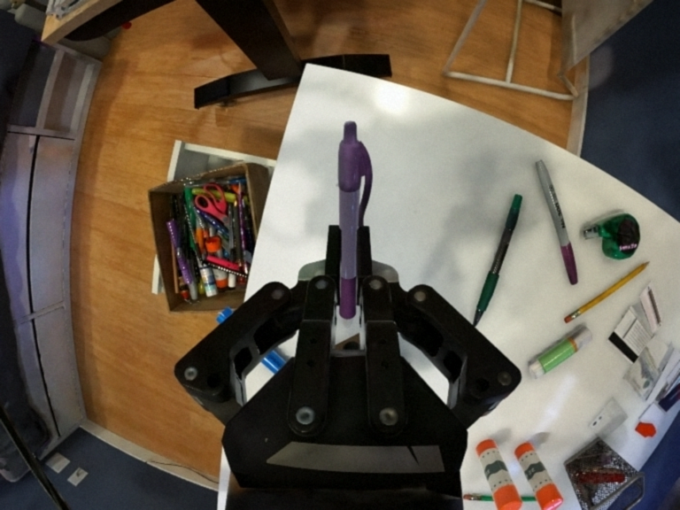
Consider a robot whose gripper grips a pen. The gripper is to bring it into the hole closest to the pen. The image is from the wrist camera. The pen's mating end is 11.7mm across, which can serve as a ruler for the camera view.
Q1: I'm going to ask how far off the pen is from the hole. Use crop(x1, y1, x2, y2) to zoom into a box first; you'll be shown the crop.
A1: crop(290, 280, 400, 390)
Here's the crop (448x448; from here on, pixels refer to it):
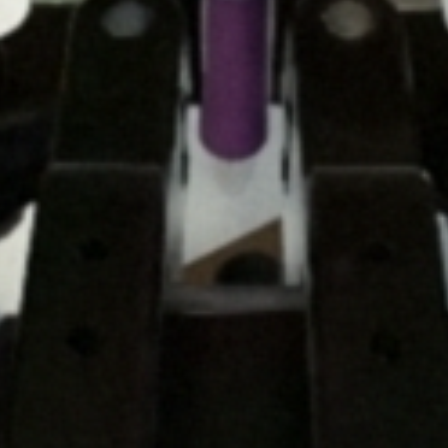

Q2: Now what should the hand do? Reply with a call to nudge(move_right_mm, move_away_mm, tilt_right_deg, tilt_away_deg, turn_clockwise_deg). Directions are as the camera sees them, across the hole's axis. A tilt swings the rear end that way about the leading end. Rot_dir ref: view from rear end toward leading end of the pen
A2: nudge(0.8, 2.6, -5, 8, 0)
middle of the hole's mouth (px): [249, 277]
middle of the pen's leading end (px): [232, 188]
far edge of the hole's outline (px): [246, 253]
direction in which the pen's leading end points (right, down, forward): [0.01, 0.75, 0.67]
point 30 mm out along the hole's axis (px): [234, 171]
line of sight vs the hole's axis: 39.0°
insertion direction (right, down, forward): [0.11, 0.82, 0.56]
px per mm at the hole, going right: 5.3
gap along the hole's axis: 28 mm
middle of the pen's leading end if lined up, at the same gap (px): [235, 177]
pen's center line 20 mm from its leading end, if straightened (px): [220, 106]
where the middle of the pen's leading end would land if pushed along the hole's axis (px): [246, 288]
